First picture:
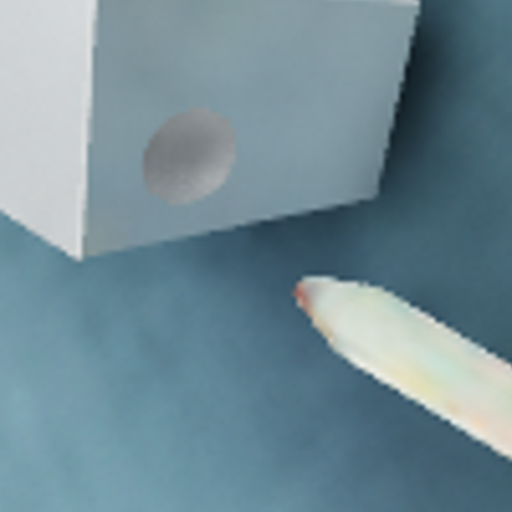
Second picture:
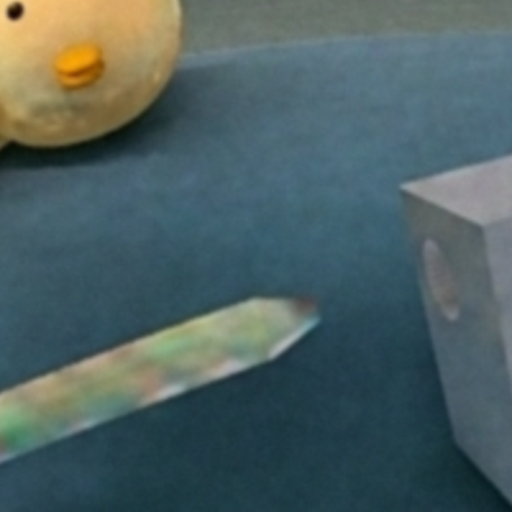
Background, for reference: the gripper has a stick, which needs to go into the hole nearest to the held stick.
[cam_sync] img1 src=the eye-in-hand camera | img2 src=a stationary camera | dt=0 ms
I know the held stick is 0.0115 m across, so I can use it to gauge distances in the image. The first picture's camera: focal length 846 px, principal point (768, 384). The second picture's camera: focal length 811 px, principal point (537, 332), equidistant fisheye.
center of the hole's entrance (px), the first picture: (192, 157)
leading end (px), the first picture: (304, 287)
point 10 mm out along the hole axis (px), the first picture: (245, 190)
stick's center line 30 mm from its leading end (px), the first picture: (467, 385)
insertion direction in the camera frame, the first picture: [-0.86, -0.51, 0.10]
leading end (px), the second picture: (317, 309)
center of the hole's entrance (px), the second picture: (440, 280)
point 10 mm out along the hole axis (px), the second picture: (388, 297)
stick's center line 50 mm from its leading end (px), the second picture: (67, 401)
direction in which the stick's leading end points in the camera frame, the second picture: [0.87, -0.33, 0.36]
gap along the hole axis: 21.1 mm
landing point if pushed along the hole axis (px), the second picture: (421, 275)
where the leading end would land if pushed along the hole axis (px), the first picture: (196, 219)
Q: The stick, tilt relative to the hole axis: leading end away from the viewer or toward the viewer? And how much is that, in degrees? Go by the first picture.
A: toward, 1°
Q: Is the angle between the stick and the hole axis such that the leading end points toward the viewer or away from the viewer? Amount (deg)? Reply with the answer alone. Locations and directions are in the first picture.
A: toward, 1°
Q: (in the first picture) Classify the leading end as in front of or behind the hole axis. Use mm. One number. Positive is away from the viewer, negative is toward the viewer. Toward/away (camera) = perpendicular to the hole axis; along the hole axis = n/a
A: 8.0
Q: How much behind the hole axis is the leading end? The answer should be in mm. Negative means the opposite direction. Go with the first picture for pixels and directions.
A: 8.0
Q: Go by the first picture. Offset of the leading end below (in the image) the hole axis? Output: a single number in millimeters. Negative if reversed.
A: 7.6
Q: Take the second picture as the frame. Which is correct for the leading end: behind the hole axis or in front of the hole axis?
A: behind
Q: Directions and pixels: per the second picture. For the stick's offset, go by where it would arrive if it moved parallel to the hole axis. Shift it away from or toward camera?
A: Toward
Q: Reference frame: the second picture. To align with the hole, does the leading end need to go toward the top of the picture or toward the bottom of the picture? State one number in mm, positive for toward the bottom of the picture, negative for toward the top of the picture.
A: 1.9
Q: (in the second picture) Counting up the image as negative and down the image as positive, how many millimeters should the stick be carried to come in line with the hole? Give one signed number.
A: +1.9 mm
